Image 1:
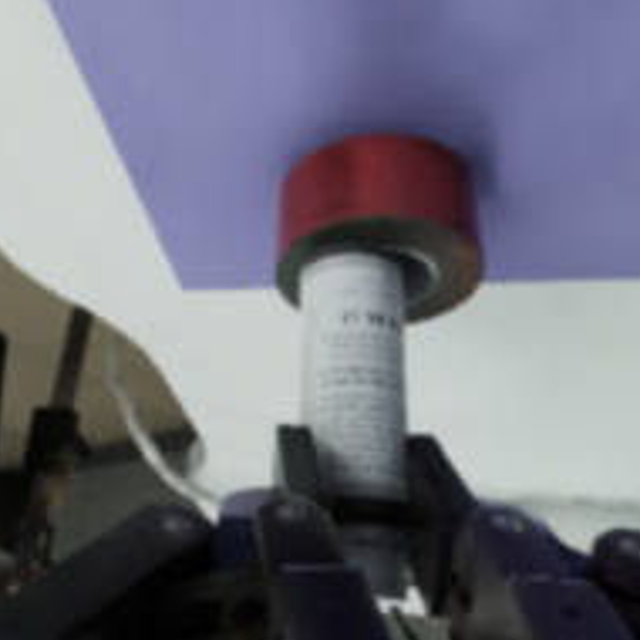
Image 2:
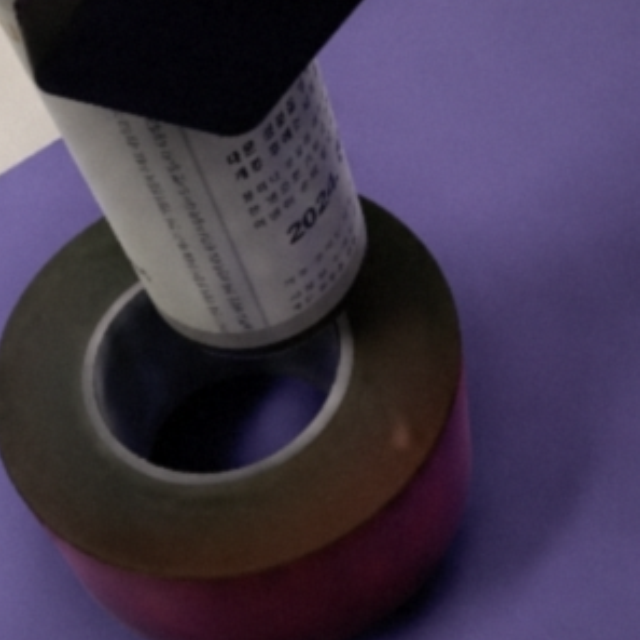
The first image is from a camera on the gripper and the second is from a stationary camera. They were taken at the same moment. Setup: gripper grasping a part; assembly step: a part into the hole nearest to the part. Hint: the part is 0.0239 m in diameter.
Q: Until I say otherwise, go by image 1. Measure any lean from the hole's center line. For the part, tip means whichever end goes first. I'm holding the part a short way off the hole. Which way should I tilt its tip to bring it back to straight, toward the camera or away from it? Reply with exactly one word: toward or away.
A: away
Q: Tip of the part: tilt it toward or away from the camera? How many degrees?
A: Away, 3°
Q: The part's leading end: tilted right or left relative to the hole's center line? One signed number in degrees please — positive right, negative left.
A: -1
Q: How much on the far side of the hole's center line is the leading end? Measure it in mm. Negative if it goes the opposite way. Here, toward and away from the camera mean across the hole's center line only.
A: -10
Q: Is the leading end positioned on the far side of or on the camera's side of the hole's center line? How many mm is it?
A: camera's side, 10 mm
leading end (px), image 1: (350, 265)
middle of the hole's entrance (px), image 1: (377, 280)
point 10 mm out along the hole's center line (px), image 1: (377, 314)
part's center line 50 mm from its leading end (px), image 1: (353, 467)
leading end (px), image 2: (260, 268)
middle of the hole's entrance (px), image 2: (213, 362)
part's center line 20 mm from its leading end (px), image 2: (216, 163)
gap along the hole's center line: 2 mm
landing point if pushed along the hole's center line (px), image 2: (263, 278)
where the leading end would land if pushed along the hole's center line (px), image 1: (350, 259)
